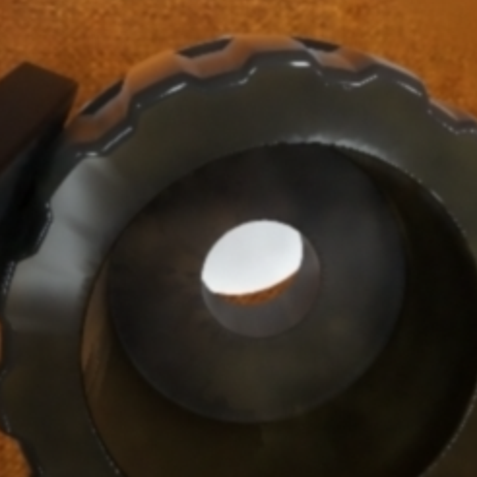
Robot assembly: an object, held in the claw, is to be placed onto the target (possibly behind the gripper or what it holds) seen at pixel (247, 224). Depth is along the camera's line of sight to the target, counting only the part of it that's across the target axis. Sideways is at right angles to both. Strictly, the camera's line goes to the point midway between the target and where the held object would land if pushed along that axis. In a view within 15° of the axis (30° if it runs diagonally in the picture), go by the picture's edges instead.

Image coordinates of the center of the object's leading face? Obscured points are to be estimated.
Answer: (248, 251)

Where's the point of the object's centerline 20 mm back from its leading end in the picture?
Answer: (272, 303)

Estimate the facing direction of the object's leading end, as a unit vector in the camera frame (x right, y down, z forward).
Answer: [-0.16, -0.12, 0.98]

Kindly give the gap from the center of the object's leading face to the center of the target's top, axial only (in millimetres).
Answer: 18.6

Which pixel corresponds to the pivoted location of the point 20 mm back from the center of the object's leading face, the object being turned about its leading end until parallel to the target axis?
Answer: (274, 307)

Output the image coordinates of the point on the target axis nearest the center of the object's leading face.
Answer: (266, 261)

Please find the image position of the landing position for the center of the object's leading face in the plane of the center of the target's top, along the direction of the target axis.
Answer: (232, 215)

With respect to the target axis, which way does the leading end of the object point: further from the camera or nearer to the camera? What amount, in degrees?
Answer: 1° further

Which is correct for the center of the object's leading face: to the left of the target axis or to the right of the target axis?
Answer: left

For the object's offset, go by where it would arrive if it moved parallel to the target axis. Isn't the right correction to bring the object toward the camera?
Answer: No
